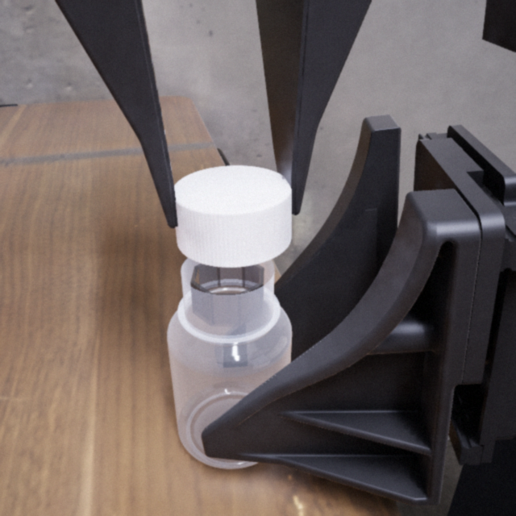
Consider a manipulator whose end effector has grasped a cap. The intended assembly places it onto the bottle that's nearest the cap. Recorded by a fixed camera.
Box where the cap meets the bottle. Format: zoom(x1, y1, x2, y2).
zoom(130, 160, 330, 360)
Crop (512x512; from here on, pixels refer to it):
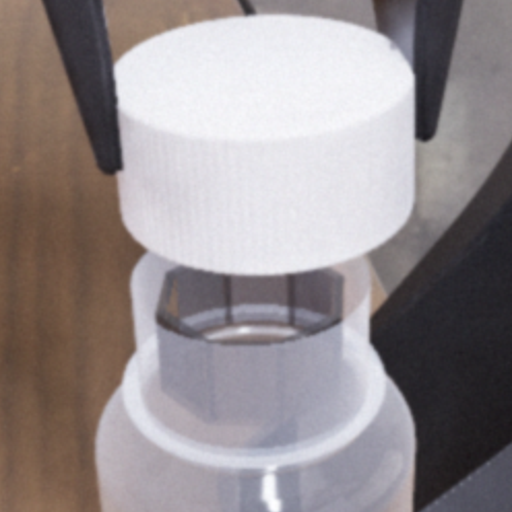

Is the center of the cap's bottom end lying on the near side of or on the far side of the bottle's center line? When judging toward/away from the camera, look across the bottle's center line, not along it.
Near side

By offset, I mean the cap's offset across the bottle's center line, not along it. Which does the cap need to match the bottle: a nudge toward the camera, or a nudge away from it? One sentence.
It needs a nudge away from the camera.

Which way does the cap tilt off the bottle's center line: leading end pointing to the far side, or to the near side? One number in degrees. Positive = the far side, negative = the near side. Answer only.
0

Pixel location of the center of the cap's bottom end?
(268, 198)

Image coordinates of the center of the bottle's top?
(251, 293)

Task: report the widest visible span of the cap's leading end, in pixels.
293 px

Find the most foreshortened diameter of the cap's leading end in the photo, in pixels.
141 px

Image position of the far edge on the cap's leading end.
(264, 134)

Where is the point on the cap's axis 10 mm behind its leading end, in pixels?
(264, 127)

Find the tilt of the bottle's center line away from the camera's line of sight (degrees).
57°

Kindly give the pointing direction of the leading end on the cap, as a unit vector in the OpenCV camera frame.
[0.02, 0.86, 0.52]

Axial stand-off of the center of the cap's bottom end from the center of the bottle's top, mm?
15.2 mm

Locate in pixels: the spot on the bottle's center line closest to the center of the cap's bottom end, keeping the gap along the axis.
(247, 193)

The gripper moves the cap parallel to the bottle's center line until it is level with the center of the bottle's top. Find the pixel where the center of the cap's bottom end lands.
(271, 298)
